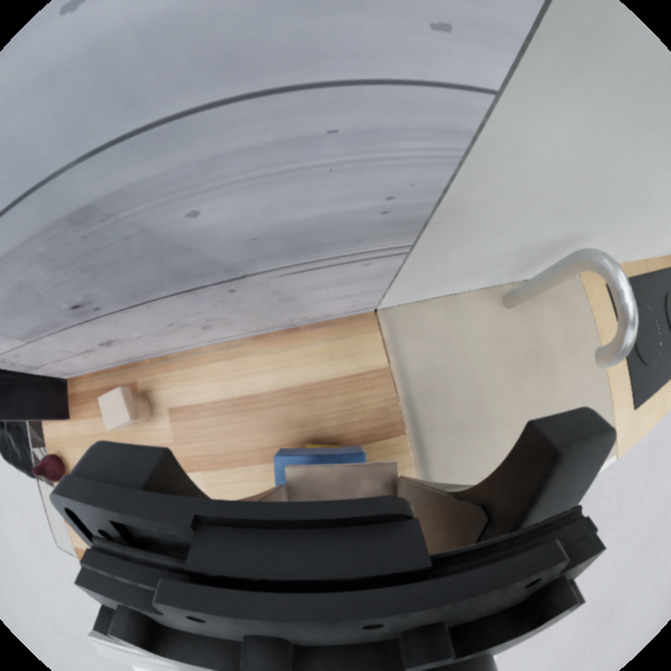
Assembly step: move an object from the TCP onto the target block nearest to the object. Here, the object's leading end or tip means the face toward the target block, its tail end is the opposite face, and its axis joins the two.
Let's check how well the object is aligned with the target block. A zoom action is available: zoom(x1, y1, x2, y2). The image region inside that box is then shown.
zoom(250, 400, 470, 620)
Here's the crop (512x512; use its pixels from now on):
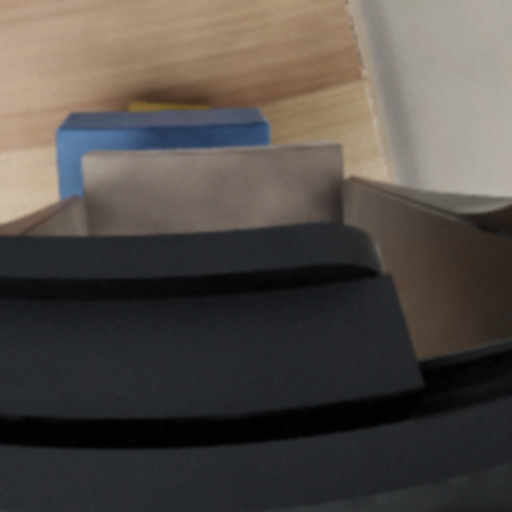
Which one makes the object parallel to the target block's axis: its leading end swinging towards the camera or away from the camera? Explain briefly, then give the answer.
If it were straight, the object would be seen about 18° from end-on
It's seen about 8° from end-on
Its tail end leans 18 - 8 = 10° towards the camera, so its leading end points away from the camera
So: Towards
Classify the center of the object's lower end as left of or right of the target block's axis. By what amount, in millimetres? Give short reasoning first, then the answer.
Leading end at (213, 203), target block at (164, 176)
Gap along the axis ≈ 21.0 mm
Pushed straight on, it lands at (209, 181)
Its miss has a component of 44.6 px right
Scale that way ≈ 3.71 px/mm
Offset = 44.6 / 3.71 = 12.0 mm
So: Right, 12.0 mm
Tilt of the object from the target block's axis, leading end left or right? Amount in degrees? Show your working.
Leading end at (213, 203)
10 mm back along its center line: (215, 209)
If it were straight, that would be at (216, 216)
The difference has a component of 0.2 px left
At about 4.4 px/mm, that's 0.2 / 4.4 = 0.0 mm
Its tail end leans asin(0.0 / 10) = 0° that way
So: 0°
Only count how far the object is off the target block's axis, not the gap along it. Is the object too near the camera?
No
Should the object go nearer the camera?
Yes
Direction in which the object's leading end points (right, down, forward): [-0.02, 0.36, 0.93]
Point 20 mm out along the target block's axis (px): (163, 197)
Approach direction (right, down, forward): [-0.04, 0.19, 0.98]
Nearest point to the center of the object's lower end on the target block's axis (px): (163, 199)
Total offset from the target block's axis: 12.2 mm
